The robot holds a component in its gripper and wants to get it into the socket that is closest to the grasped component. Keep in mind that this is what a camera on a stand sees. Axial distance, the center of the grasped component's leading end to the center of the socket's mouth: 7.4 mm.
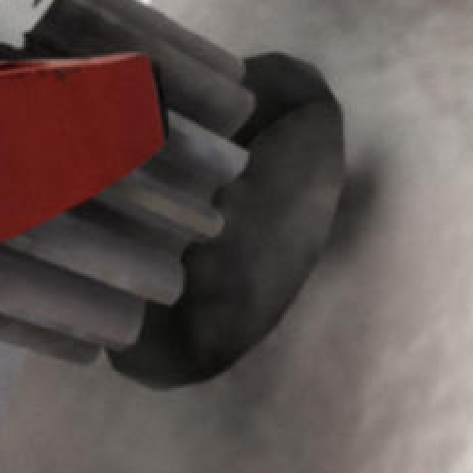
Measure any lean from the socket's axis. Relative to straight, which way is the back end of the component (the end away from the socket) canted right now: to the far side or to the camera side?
Far side
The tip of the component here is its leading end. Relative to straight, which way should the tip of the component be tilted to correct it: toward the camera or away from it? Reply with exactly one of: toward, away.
away
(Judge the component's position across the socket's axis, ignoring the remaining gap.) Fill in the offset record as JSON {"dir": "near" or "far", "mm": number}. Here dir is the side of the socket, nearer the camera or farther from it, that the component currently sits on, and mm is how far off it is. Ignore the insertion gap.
{"dir": "far", "mm": 2}
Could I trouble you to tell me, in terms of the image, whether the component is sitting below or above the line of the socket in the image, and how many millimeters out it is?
Below, 2 mm
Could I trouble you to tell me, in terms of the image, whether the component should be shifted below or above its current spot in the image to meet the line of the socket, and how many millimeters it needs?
Above, 2 mm
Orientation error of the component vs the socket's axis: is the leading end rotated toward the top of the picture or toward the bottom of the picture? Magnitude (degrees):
0.7° down
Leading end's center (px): [151, 199]
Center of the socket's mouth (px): [210, 209]
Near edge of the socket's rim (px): [320, 255]
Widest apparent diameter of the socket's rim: 364 px
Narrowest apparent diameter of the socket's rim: 210 px
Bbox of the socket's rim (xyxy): [93, 54, 344, 389]
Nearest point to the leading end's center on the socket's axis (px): [165, 189]
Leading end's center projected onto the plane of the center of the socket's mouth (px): [196, 219]
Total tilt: 9.2°
